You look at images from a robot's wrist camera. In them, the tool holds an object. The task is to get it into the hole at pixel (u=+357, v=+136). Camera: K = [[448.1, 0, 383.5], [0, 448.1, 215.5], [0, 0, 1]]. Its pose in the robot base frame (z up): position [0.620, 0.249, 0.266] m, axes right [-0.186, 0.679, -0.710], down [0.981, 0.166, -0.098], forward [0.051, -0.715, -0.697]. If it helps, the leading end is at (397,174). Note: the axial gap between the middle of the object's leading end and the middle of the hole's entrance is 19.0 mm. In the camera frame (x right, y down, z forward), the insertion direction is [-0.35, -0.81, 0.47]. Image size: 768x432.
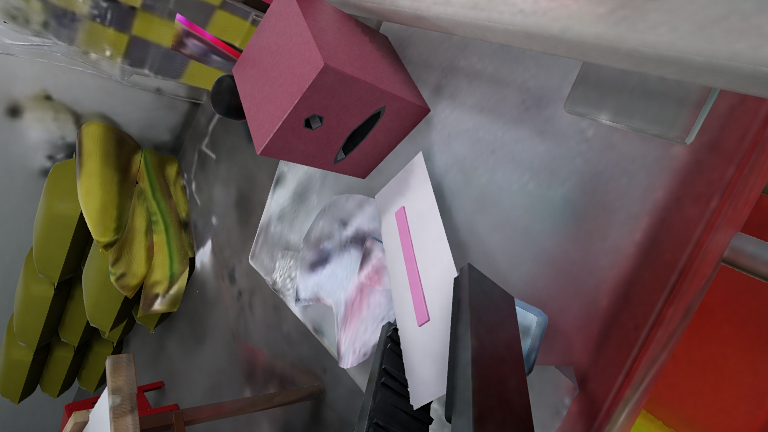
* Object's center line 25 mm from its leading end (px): (407,220)
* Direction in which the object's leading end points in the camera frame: [-0.14, -0.75, 0.65]
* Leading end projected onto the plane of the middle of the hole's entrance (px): (380,141)
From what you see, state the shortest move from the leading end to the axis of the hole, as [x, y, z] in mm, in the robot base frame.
[0.7, -0.7, 12.7]
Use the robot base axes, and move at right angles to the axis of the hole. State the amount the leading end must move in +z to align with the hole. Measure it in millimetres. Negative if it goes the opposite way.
12.7
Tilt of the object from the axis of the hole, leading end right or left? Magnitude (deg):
9 deg right
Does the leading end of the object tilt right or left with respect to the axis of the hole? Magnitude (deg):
9 deg right
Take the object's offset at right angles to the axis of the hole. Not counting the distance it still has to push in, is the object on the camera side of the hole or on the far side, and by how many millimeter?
On the far side, 9.8 mm.
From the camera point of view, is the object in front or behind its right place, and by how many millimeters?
Behind, 9.8 mm
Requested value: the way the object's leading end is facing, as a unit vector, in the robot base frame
[-0.68, -0.68, -0.28]
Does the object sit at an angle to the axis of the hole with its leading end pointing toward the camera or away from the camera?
Away
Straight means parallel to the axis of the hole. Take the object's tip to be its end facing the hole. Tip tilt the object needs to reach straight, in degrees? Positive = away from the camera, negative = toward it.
-13°
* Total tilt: 16 deg
